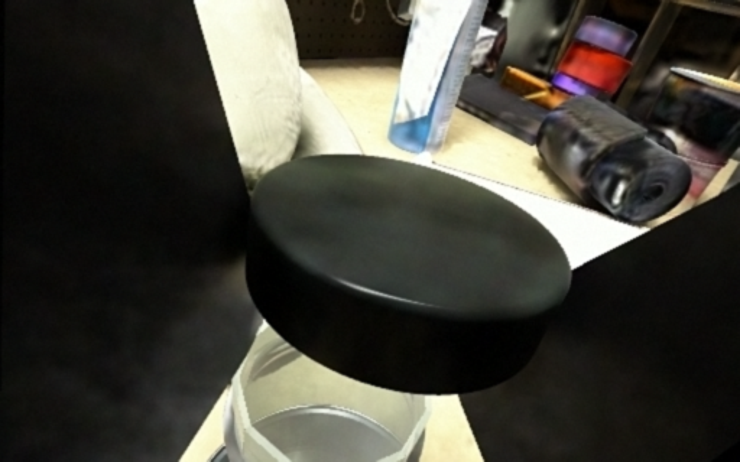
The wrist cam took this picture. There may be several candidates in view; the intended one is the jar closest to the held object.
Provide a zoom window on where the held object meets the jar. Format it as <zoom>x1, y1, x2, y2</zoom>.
<zoom>100, 22, 540, 462</zoom>
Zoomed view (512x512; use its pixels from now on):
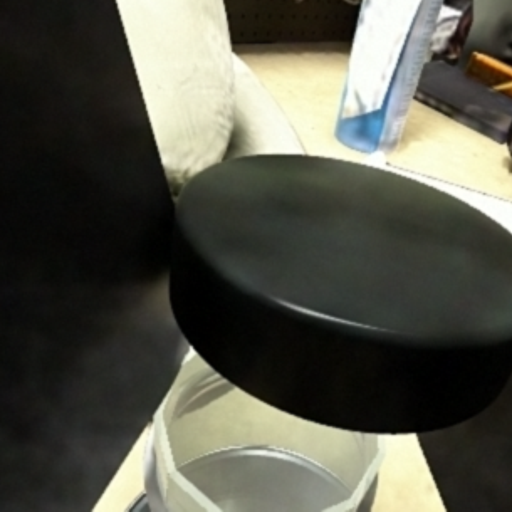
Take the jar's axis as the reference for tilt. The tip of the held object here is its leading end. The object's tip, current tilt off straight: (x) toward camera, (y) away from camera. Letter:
x
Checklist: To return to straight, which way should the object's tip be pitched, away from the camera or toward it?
The tip should be pitched 7.2° away from the camera.
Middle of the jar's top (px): [275, 406]
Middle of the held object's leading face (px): [342, 294]
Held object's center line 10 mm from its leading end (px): [358, 236]
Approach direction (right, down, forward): [-0.19, 0.80, 0.57]
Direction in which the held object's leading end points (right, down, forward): [-0.20, 0.86, 0.47]
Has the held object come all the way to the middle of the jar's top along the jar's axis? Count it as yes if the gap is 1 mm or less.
No
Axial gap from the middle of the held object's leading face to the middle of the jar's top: 31.7 mm
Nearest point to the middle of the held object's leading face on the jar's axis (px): [304, 282]
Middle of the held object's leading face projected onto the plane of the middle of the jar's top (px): [305, 417]
